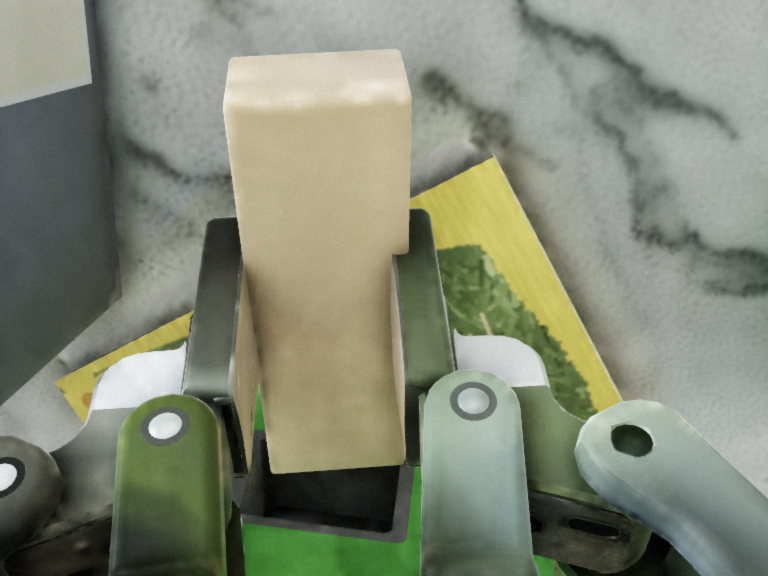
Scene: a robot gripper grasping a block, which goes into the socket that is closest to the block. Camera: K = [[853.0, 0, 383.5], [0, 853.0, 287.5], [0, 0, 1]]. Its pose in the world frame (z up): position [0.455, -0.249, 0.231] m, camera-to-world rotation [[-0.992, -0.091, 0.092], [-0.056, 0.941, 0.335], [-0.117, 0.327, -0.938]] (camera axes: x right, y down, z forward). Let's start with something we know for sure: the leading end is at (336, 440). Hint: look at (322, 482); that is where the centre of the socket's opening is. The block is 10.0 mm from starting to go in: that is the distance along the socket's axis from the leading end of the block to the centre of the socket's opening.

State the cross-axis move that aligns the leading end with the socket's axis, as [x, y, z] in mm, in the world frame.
[2.3, 0.7, 2.4]
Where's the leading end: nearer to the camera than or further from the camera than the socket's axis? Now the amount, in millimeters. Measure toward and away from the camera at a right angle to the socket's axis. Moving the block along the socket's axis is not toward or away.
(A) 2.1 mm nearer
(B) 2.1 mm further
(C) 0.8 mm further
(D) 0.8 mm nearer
B
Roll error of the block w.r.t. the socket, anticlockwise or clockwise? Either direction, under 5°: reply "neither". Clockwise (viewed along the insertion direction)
anticlockwise
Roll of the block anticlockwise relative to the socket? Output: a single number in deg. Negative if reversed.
11.6
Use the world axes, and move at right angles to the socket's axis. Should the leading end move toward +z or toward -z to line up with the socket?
+z
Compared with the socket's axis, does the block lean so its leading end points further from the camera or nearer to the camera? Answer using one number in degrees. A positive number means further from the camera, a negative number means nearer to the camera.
1.1
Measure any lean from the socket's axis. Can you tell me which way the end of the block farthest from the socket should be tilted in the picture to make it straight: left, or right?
Right
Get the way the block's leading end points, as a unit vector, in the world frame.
[-0.04, 0.94, -0.34]
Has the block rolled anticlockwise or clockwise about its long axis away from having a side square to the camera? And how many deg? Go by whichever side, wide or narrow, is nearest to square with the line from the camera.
clockwise, 2.5°
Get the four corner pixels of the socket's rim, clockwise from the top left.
(261, 437), (402, 455), (390, 533), (236, 513)
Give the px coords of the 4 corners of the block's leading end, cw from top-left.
(272, 415), (398, 406), (404, 466), (269, 476)
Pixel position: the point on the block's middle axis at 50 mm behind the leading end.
(316, 226)
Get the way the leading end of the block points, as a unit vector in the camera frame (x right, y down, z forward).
[0.03, 0.78, 0.63]
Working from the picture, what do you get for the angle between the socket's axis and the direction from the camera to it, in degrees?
39.4°
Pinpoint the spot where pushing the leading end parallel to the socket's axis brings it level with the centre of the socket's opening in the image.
(336, 474)
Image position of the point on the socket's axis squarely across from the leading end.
(322, 448)
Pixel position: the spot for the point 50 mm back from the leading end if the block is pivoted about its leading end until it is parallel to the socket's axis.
(337, 222)
